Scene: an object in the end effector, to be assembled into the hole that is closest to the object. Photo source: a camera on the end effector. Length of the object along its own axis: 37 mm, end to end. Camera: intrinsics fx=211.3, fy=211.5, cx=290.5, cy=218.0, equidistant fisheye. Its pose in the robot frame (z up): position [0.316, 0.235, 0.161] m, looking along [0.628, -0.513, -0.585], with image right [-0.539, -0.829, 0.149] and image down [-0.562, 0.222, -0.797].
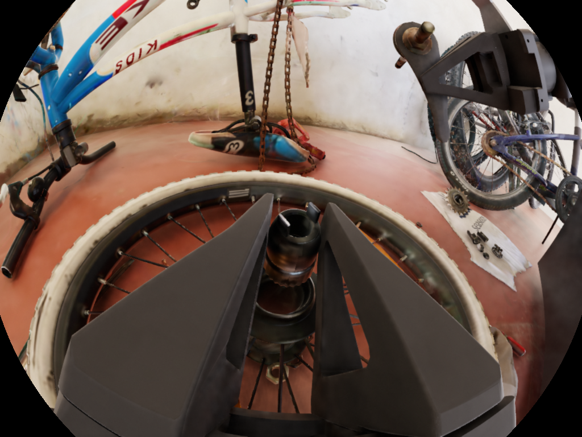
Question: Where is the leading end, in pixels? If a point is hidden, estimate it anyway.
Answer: x=287, y=267
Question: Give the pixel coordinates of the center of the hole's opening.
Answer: x=280, y=286
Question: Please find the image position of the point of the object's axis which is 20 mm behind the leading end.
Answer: x=293, y=242
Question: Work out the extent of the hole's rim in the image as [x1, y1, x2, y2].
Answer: [248, 262, 311, 313]
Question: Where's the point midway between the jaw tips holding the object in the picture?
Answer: x=298, y=210
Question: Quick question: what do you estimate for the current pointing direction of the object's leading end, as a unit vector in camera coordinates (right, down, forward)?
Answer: [-0.13, 0.69, 0.72]
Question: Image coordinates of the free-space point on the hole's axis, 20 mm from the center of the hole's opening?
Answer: x=285, y=261
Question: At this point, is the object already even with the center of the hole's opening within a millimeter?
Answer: No
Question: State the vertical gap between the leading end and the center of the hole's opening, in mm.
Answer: 17 mm
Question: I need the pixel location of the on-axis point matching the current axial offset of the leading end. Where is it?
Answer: x=284, y=266
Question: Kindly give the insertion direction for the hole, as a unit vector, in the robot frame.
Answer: [0.00, 0.00, -1.00]
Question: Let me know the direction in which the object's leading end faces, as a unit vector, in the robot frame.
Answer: [0.13, -0.11, -0.99]
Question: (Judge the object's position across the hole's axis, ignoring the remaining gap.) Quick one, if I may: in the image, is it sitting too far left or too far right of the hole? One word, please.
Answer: right
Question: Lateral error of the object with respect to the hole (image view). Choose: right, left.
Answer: Right
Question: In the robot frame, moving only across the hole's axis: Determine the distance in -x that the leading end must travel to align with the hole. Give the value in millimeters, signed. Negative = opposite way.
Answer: -1
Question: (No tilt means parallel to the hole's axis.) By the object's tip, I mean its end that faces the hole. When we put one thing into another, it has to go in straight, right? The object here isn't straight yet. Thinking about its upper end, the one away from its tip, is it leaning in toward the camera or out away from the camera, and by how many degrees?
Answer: In toward the camera, 10 degrees.
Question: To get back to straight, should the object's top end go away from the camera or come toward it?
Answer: Away
